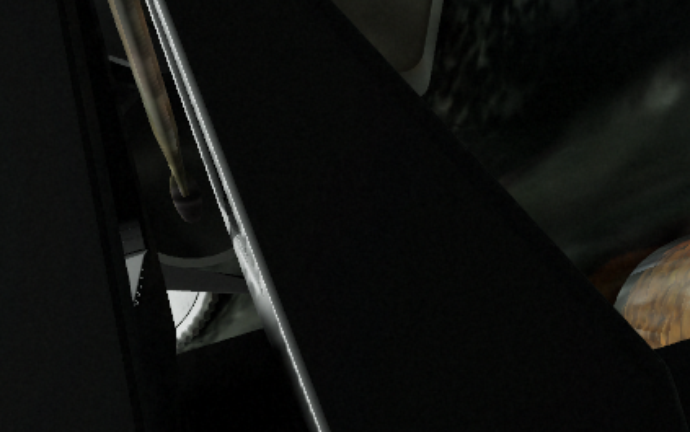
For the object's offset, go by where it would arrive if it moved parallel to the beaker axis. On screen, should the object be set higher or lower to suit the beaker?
higher

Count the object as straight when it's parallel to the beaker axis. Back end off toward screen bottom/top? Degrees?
Toward screen top, 20°

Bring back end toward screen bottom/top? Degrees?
Toward screen bottom, 20°

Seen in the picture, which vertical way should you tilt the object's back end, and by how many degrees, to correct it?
Down, 20°

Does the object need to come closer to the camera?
No.
